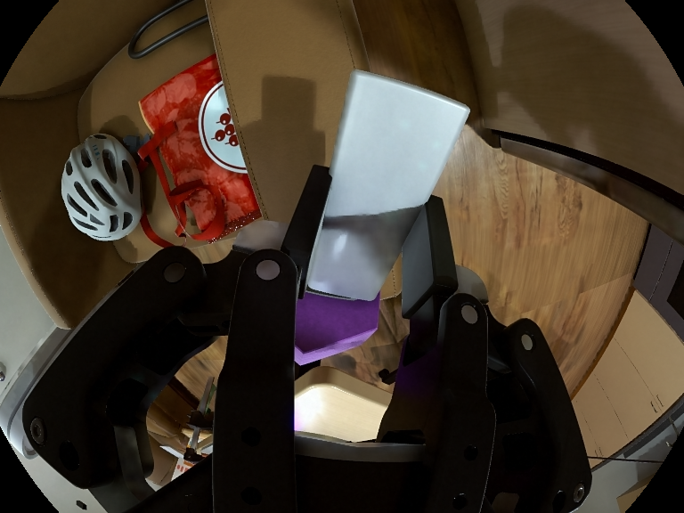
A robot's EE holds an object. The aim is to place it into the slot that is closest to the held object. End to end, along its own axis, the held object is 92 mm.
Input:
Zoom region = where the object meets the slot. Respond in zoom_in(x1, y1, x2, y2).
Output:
zoom_in(200, 0, 530, 330)
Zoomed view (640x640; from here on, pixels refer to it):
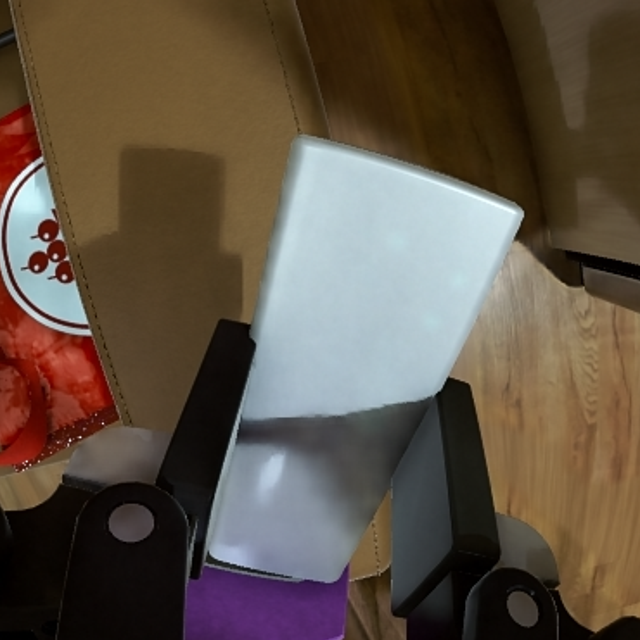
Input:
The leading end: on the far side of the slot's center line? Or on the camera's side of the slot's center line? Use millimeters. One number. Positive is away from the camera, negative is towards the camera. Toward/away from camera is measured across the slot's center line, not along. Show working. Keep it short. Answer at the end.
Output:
Leading end at (274,562), slot at (229,544)
Gap along the axis ≈ 1.1 mm
Pushed straight in, it lands at (273,564)
Its miss has a component of 4.0 px towards the camera
Scale that way ≈ 3.59 px/mm
Offset = 4.0 / 3.59 = 1.1 mm
Answer: -1.1
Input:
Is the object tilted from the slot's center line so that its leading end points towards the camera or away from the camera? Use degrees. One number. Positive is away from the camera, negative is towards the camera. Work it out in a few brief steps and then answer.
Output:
Leading end at (274,562)
50 mm back along its center line: (332,401)
If it were straight, that would be at (333,426)
The difference has a component of 25.1 px away from the camera
At about 4.11 px/mm, that's 25.1 / 4.11 = 6.1 mm
Its tail end leans asin(6.1 / 50) = 7° that way, so its leading end points towards the camera
Answer: -7
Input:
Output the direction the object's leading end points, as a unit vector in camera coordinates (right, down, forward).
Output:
[-0.20, 0.64, 0.74]
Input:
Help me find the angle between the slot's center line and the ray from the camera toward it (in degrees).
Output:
29
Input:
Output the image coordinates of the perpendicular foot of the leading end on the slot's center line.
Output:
(229,542)
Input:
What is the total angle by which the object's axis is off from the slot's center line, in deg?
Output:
7
